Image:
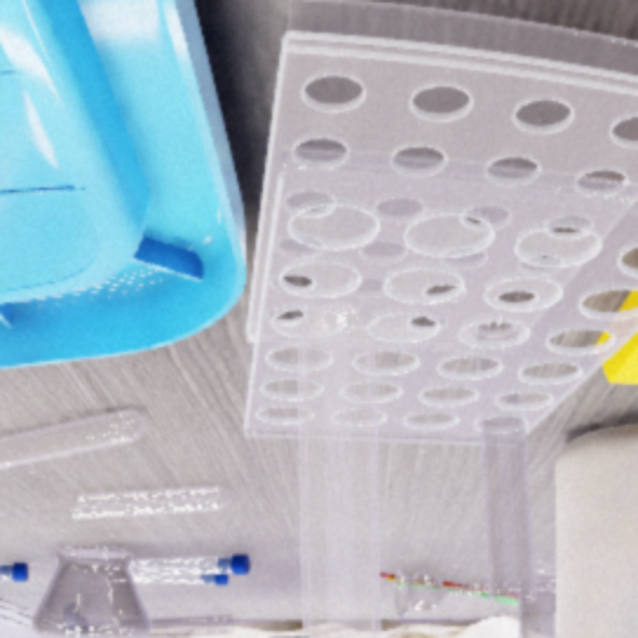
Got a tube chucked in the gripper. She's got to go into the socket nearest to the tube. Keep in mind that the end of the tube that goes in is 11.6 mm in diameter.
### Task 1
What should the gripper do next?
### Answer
Tilt the tube's tail end 14.8 degrees closer to the camera, pivoting on its leading end. Shift the tube 1.7 mm farther from the camera. Then push it straight in.
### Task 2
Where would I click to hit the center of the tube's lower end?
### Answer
(335,301)
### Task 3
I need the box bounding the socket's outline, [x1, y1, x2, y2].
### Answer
[291, 207, 377, 249]
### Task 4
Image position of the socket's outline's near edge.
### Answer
(333,206)
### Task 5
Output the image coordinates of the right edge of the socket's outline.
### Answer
(377,228)
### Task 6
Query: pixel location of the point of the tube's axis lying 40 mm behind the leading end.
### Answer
(340,566)
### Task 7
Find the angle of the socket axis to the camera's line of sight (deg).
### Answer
60.3 degrees
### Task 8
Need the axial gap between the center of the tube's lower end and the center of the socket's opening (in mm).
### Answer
13.7 mm
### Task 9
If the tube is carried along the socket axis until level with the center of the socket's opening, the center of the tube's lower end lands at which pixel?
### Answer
(335,223)
